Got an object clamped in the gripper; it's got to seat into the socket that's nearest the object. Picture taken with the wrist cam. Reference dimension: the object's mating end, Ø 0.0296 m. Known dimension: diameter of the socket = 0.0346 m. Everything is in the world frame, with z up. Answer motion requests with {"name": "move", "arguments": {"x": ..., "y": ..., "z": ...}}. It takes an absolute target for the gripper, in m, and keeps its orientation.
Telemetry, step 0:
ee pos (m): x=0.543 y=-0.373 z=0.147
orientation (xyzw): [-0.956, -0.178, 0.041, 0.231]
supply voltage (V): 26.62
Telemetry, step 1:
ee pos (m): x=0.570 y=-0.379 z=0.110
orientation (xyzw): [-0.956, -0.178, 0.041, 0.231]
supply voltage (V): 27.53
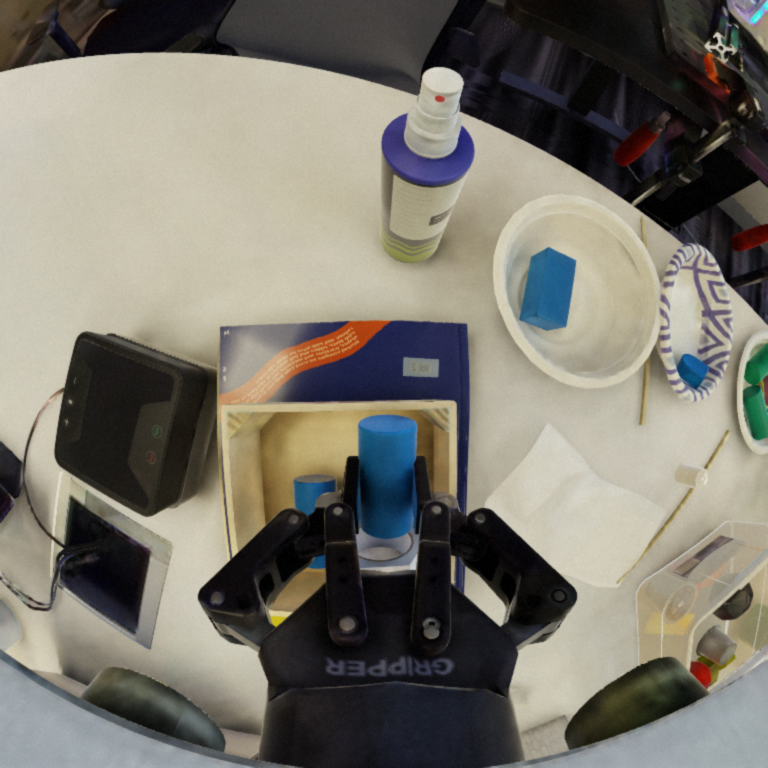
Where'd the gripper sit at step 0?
x=0.543 y=-0.373 z=0.147

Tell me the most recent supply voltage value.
27.53 V

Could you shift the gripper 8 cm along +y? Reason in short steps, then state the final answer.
Now at x=0.570 y=-0.379 z=0.110
Move by x=0.000 y=0.080 z=0.000
x: 0.570 + 0.000 = 0.570
y: -0.379 + 0.080 = -0.299
z: 0.110 + 0.000 = 0.110
Answer: {"name": "move", "arguments": {"x": 0.570, "y": -0.299, "z": 0.110}}
